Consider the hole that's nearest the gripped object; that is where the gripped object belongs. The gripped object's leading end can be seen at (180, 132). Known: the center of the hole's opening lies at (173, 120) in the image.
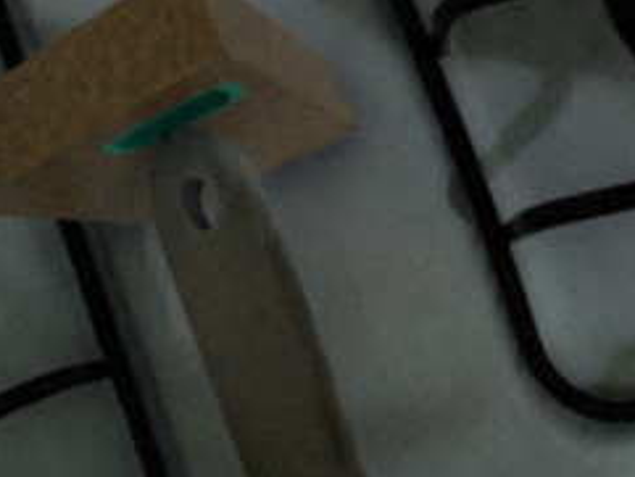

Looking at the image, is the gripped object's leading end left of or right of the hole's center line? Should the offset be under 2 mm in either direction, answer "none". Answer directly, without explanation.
none
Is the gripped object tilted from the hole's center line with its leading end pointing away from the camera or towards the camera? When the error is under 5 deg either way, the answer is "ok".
ok
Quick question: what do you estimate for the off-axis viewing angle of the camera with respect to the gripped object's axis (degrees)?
70.5
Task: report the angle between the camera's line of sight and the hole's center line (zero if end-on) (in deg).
70.6
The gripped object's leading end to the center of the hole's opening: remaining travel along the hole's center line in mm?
1 mm
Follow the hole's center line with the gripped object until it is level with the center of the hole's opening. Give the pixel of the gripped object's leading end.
(178, 127)
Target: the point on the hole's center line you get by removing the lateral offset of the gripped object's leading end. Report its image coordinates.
(175, 126)
